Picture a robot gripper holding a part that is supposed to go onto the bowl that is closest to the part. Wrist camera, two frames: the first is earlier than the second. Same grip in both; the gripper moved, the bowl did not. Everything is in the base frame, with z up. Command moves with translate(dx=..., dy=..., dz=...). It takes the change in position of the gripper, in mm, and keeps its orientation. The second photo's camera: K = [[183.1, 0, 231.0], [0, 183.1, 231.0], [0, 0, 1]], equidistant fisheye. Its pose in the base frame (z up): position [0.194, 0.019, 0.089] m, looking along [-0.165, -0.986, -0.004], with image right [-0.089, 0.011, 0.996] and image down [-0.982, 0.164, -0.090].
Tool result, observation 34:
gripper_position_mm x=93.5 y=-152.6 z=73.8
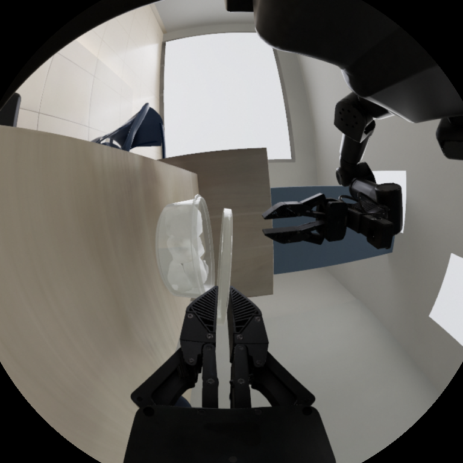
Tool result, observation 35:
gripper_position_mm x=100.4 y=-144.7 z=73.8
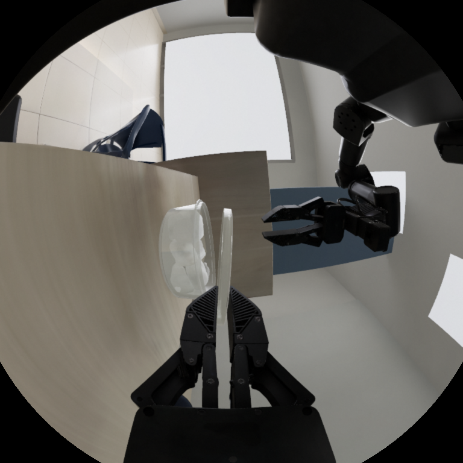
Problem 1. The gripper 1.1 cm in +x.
translate(dx=11.0, dy=0.0, dz=0.0)
